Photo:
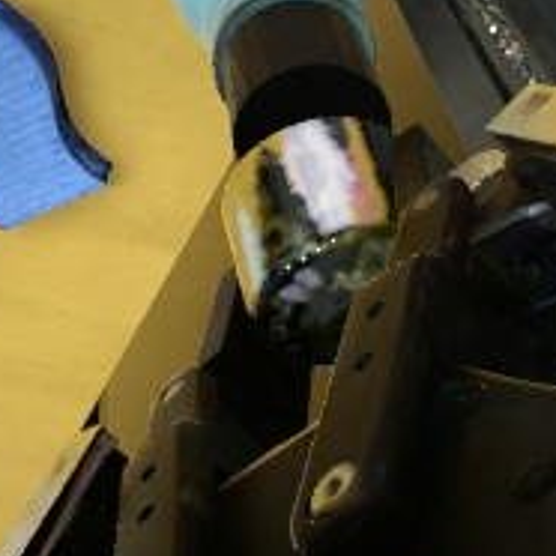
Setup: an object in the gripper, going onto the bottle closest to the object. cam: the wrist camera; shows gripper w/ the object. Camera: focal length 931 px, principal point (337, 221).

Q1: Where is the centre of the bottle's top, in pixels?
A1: (313, 135)

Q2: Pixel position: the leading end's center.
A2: (318, 192)

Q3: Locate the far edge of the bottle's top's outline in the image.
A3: (329, 197)

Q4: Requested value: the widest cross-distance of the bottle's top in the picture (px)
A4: 163

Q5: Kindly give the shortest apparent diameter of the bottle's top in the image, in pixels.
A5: 133

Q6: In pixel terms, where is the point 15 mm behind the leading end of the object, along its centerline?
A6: (338, 247)

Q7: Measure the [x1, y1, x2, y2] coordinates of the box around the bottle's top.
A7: [231, 63, 392, 200]

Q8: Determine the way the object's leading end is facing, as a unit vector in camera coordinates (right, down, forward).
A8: [-0.26, -0.71, 0.66]

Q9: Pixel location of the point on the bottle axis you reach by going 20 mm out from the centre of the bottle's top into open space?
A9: (328, 193)

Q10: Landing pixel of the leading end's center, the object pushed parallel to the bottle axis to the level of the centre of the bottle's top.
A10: (308, 152)

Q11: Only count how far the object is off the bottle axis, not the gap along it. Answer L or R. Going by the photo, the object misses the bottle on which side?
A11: L

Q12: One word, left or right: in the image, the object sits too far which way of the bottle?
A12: left

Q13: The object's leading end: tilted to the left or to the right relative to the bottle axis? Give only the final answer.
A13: Left

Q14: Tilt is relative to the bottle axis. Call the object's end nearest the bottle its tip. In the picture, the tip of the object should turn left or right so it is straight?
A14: right

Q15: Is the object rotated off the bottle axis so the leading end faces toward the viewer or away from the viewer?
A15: Toward

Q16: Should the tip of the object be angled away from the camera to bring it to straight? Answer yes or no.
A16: yes

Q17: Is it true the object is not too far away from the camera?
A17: No

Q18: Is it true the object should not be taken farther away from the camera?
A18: Yes
